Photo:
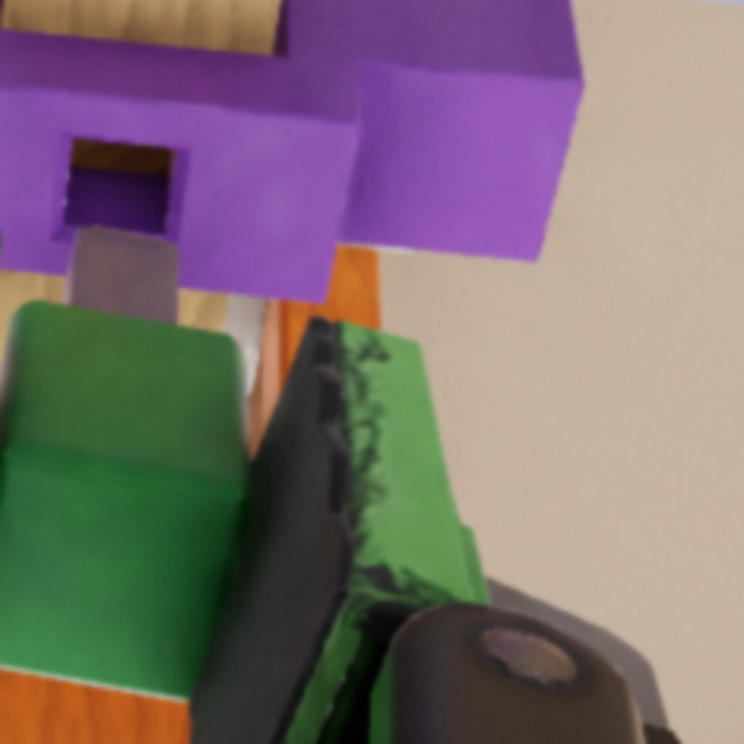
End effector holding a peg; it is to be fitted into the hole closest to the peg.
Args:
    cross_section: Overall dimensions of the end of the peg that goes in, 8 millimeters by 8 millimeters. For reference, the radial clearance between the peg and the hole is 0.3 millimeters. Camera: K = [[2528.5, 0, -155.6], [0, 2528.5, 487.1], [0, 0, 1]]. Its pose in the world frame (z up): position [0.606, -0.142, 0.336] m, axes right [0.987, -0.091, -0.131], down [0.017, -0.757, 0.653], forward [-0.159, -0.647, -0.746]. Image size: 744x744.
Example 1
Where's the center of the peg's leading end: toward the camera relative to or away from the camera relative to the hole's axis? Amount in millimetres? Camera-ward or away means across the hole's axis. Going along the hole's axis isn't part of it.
0 mm
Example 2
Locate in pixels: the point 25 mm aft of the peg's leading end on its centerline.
(111, 394)
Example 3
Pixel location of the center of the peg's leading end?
(119, 259)
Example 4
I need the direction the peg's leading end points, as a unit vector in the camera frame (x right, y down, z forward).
[0.12, -0.46, 0.88]
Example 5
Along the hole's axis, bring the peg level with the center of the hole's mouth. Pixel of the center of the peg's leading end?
(124, 199)
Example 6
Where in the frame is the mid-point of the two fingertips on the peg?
(119, 412)
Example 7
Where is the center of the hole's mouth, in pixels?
(118, 194)
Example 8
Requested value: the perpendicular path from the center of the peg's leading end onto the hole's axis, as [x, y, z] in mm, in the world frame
[-0.4, 0.5, 0.0]
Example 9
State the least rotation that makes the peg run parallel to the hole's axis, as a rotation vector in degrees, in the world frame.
[14, -2, 0]
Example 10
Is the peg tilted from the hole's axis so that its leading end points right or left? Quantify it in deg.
0.5° left
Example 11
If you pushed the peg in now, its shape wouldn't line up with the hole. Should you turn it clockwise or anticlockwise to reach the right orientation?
Turn it anticlockwise.
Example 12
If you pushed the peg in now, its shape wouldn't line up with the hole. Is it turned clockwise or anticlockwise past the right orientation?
It's turned clockwise past it.
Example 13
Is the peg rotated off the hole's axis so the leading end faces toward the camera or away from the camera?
away
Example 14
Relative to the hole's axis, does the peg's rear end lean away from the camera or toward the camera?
toward
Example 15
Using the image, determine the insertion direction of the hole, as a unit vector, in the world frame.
[0.00, 0.00, -1.00]
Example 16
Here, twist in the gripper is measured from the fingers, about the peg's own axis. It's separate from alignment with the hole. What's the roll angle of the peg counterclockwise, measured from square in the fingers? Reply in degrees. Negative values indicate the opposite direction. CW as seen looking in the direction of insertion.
5.5
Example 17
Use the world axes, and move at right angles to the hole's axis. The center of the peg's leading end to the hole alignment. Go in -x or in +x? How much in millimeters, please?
0 mm
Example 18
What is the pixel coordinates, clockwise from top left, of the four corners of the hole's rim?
(66, 139), (183, 151), (169, 247), (56, 235)
